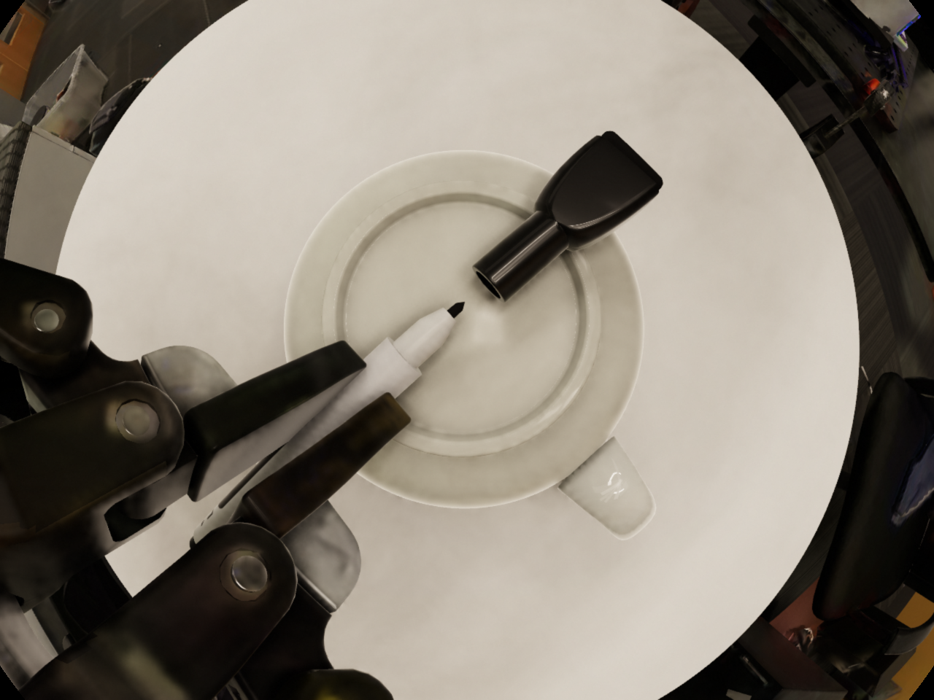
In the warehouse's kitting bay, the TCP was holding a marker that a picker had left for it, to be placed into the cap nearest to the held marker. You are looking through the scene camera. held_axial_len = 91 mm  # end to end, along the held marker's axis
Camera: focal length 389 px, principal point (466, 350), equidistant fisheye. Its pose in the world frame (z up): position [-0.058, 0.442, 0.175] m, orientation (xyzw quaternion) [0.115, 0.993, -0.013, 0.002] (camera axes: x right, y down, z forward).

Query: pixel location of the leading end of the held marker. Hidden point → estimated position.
(465, 301)
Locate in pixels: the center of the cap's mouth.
(488, 284)
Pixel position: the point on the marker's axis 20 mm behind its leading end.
(390, 369)
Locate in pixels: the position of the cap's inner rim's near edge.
(490, 282)
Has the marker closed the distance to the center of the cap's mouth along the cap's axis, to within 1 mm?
no
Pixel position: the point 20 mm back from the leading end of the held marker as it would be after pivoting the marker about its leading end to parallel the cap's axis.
(390, 368)
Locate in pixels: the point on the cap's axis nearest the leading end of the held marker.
(466, 304)
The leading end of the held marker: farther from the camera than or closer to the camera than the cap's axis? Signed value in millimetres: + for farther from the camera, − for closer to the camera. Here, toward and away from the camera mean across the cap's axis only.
-1.7
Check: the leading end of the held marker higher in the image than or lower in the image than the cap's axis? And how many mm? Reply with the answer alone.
0.5 mm higher
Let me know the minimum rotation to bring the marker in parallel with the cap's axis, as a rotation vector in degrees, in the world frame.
[0, 1, 0]
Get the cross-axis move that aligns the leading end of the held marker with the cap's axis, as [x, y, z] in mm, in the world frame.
[-0.2, 0.3, -1.8]
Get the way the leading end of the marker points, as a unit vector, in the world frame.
[-0.88, -0.48, -0.01]
